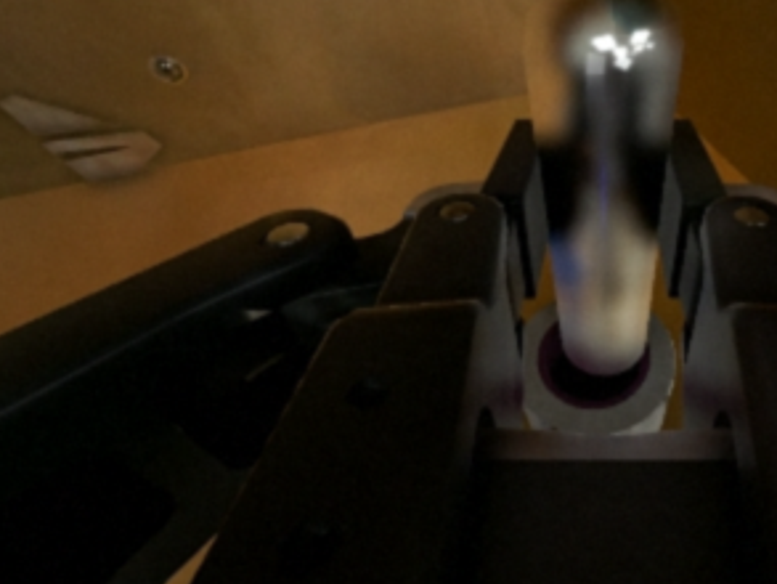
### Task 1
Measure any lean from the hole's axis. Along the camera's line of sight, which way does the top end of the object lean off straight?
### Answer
Away from the camera
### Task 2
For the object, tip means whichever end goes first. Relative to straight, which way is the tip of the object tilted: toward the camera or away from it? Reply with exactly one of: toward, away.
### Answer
toward
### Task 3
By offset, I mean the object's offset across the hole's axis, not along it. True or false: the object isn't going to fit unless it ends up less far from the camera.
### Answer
True
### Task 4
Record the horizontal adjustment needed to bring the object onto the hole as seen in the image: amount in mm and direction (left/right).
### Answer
3 mm left
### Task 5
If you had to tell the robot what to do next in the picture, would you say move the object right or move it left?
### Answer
I'd say move it left.
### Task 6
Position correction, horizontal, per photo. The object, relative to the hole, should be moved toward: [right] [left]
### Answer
Left
